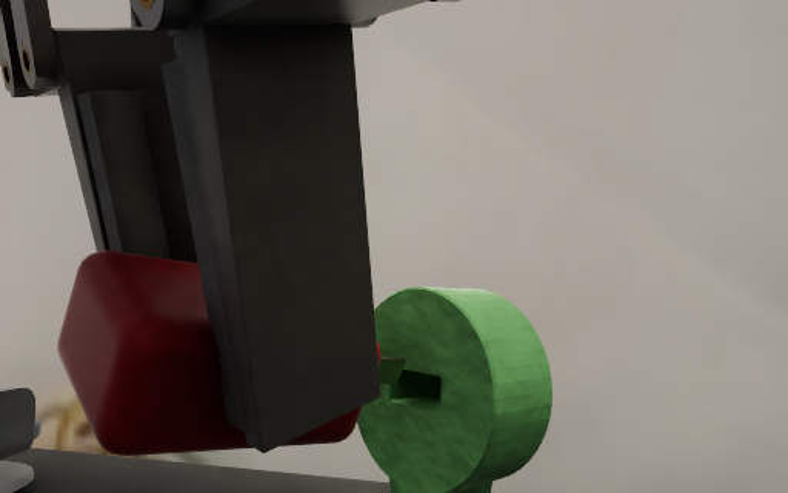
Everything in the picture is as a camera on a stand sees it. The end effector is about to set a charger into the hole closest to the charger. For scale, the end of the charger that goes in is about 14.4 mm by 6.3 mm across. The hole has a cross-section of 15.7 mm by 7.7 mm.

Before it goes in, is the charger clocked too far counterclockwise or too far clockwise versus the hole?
clockwise
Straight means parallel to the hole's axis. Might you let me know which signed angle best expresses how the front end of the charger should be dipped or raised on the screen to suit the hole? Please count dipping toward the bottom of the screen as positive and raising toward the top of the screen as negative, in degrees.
-4°
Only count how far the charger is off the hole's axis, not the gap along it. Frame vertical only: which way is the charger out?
Toward the top
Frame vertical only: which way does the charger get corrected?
Toward the bottom
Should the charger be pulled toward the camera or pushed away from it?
pulled
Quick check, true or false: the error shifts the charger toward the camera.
False
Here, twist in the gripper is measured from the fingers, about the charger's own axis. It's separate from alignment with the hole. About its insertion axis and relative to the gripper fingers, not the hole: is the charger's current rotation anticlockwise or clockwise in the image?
clockwise
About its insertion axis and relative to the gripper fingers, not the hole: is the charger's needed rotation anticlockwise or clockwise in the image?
anticlockwise
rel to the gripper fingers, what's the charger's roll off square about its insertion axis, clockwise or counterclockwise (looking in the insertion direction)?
clockwise
